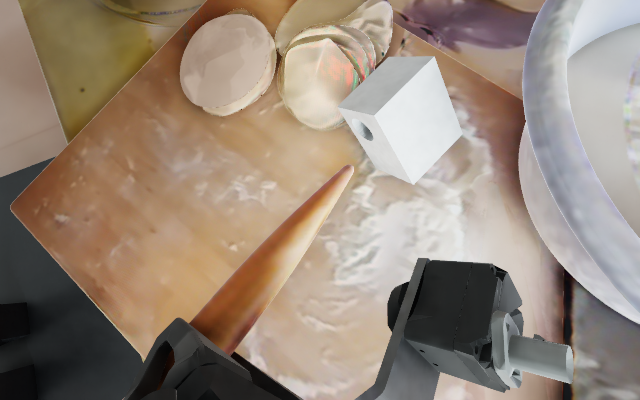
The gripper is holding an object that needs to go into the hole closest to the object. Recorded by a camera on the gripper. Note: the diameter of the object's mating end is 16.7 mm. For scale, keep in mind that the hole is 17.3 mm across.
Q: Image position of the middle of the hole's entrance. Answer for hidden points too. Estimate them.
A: (362,130)

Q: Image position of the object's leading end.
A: (351,166)

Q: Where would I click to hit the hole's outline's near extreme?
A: (366,125)

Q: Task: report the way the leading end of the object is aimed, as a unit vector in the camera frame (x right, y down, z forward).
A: [0.61, -0.74, 0.28]

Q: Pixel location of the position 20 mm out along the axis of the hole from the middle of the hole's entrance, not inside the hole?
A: (339,153)

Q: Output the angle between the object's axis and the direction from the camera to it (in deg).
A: 65.7°

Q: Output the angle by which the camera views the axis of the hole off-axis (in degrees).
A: 70.0°

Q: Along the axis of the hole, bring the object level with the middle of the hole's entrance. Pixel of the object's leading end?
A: (373,143)

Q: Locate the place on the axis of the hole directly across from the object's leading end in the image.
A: (339,152)

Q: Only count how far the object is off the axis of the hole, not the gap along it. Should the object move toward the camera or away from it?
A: toward

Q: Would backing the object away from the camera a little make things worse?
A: Yes

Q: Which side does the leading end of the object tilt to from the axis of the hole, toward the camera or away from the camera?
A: Away

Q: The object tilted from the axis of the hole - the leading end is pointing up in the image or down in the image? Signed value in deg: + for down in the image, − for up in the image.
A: -4.9
